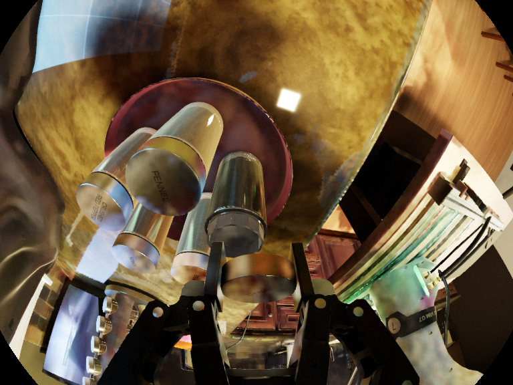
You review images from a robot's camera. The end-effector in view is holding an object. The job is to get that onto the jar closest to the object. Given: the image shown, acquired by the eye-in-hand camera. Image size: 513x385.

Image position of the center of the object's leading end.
(258, 272)
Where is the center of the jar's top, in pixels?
(234, 243)
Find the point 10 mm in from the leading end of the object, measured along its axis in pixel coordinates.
(258, 287)
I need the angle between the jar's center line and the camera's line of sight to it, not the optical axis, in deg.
53
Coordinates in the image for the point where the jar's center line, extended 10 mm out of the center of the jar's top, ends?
(233, 256)
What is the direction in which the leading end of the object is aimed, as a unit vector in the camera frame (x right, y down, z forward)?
[-0.03, -0.65, 0.76]
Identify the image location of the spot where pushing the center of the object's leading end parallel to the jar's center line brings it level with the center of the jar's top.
(257, 244)
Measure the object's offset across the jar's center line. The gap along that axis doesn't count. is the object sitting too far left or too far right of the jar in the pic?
too far right
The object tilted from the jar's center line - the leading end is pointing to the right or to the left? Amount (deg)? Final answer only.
1° left
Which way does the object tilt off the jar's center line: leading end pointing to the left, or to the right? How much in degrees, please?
1° left
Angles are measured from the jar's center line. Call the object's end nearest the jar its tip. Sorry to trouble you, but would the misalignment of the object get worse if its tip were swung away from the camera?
No
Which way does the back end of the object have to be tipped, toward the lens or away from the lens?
Toward the lens
